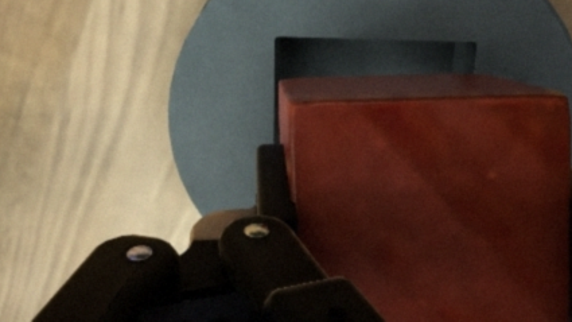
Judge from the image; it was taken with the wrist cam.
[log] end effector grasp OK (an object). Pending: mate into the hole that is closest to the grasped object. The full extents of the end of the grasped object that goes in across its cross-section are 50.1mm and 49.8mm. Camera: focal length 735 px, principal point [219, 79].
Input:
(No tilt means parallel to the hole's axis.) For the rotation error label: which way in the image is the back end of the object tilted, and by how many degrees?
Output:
Right, 7°

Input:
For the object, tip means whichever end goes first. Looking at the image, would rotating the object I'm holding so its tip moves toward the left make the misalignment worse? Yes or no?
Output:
Yes

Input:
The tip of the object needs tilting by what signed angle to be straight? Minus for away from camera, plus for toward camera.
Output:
+14°

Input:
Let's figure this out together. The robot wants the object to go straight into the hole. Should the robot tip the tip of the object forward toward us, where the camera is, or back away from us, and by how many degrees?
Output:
Forward toward us, 14 degrees.

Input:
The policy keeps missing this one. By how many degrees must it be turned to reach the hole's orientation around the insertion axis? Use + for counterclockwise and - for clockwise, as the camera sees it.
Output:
-3°

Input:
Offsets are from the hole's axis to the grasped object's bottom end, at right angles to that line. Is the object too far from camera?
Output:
Yes

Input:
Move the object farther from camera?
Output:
No

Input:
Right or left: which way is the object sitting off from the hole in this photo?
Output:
right

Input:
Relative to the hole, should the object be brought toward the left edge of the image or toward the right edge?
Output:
It should be brought toward the left edge.
